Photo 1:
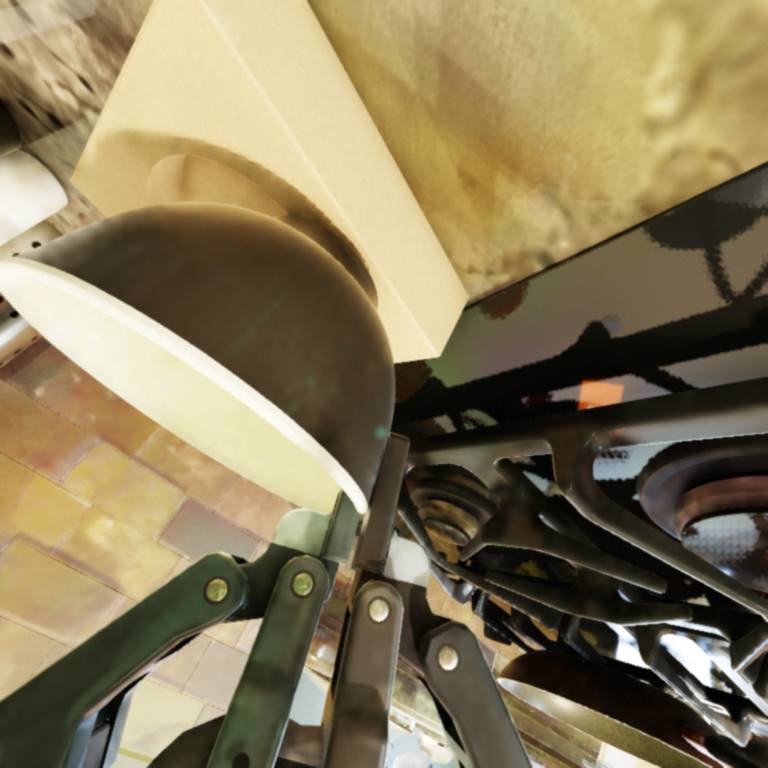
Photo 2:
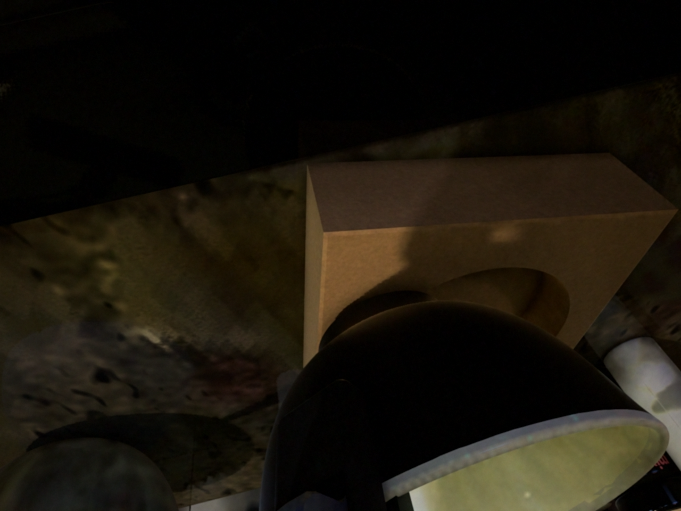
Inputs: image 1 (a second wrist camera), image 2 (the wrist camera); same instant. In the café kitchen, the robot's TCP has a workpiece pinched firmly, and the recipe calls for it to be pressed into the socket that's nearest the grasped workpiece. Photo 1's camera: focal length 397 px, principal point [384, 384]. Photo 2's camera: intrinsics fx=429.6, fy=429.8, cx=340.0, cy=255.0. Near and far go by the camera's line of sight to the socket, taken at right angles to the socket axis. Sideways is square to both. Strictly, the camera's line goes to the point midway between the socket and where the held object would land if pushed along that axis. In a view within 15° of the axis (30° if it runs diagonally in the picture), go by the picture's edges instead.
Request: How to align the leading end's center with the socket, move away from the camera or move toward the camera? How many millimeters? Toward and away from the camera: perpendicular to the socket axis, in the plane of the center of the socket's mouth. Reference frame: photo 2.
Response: Away, 31.2 mm
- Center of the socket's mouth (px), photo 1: [241, 266]
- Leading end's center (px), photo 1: [317, 277]
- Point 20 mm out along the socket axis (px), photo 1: [211, 295]
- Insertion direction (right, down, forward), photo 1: [0.42, -0.74, 0.53]
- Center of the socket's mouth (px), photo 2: [467, 342]
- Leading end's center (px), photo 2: [383, 338]
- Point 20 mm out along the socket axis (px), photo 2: [486, 383]
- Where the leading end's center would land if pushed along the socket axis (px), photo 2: [380, 329]
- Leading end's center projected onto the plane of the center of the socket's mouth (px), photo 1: [323, 271]
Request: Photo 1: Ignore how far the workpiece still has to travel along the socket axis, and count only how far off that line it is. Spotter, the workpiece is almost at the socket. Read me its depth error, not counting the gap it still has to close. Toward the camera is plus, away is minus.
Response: +36.9 mm
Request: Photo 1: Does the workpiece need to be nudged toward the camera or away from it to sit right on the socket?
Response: Away from it
